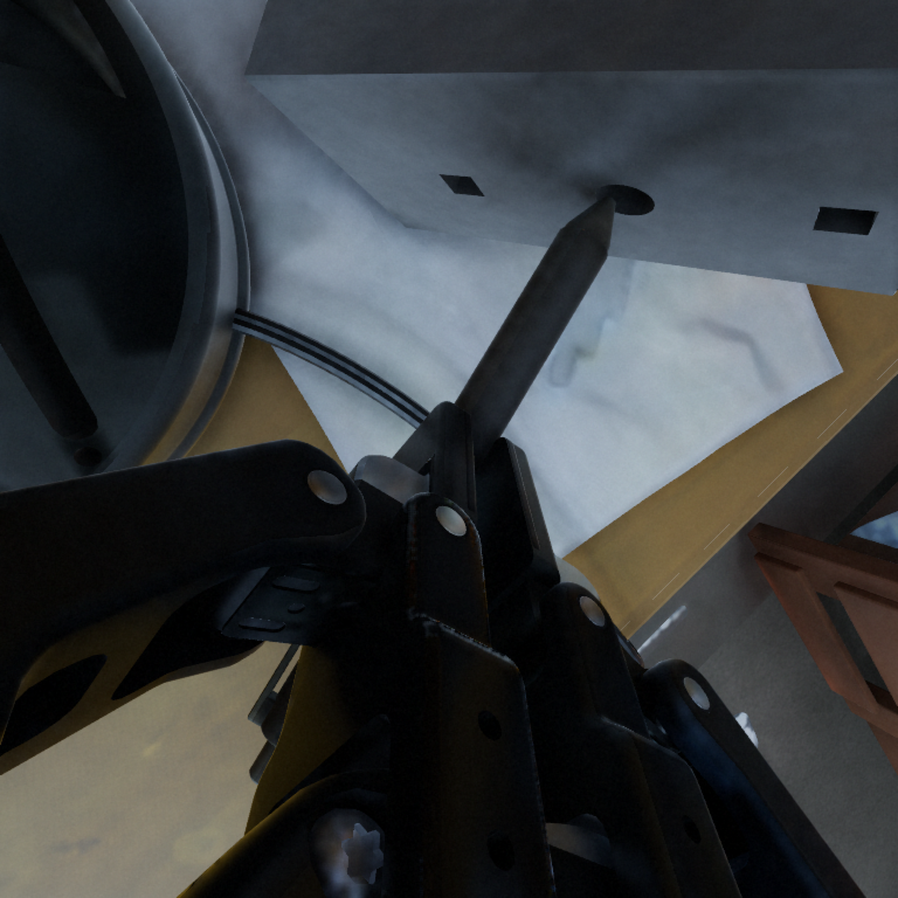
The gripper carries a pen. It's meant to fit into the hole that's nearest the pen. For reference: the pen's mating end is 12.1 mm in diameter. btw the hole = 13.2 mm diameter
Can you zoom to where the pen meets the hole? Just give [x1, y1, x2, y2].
[480, 100, 770, 390]
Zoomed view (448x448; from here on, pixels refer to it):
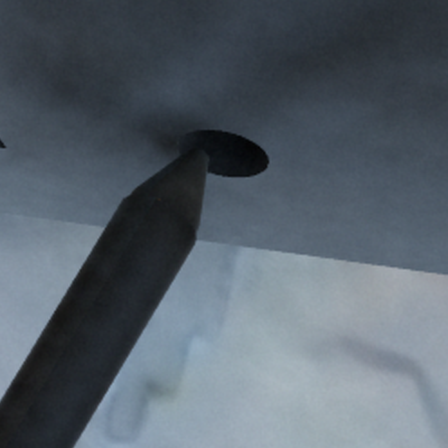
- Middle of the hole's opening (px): [222, 154]
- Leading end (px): [200, 152]
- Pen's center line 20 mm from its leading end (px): [130, 268]
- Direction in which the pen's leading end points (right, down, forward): [0.52, -0.85, 0.08]
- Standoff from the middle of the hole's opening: 0.001 m
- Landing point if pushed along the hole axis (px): [203, 144]
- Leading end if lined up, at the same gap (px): [219, 162]

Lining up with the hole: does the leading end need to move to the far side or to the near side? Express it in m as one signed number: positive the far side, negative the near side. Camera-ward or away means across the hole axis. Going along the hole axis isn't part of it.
+0.002

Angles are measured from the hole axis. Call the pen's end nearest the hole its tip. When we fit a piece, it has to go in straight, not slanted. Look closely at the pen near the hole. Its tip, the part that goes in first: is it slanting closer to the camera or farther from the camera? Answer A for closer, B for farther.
B

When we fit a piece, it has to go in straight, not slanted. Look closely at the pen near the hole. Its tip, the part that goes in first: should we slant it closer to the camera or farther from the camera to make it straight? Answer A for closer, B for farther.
A

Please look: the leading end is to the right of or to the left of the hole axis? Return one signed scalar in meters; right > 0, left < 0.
-0.003

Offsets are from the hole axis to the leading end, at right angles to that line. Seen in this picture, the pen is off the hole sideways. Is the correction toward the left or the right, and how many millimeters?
Toward the right, 3 mm

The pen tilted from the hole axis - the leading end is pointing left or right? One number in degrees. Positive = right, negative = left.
+11.9
